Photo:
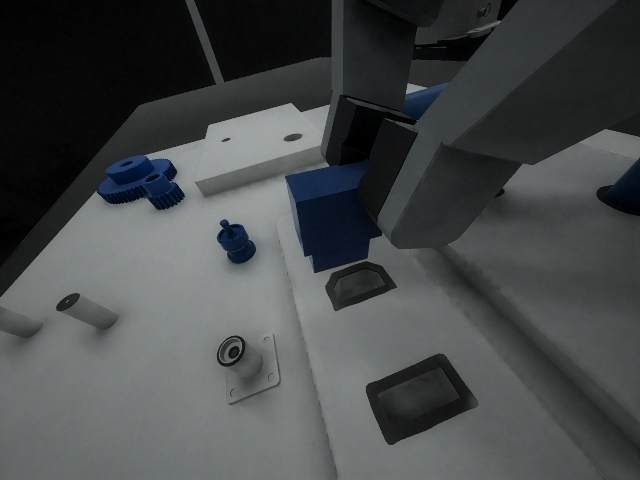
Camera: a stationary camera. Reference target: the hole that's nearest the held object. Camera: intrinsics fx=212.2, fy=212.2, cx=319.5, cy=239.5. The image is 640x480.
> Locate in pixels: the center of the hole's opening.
(357, 282)
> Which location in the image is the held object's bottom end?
(337, 256)
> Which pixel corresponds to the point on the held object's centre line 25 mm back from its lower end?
(335, 184)
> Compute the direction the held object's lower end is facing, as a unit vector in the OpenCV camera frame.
[0.07, 0.72, 0.69]
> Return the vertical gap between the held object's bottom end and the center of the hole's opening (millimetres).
18.6 mm
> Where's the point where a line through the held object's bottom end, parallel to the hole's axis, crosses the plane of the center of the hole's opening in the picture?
(342, 287)
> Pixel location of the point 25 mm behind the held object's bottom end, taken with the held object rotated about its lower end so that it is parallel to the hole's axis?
(325, 187)
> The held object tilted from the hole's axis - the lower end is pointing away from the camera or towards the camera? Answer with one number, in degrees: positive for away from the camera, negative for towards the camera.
-2
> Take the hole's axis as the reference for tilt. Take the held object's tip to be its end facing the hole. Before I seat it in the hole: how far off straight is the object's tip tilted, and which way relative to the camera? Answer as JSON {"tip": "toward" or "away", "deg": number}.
{"tip": "toward", "deg": 2}
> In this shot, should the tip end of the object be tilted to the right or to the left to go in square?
It should be tilted to the right.
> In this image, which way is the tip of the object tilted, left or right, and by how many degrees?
Left, 5 degrees
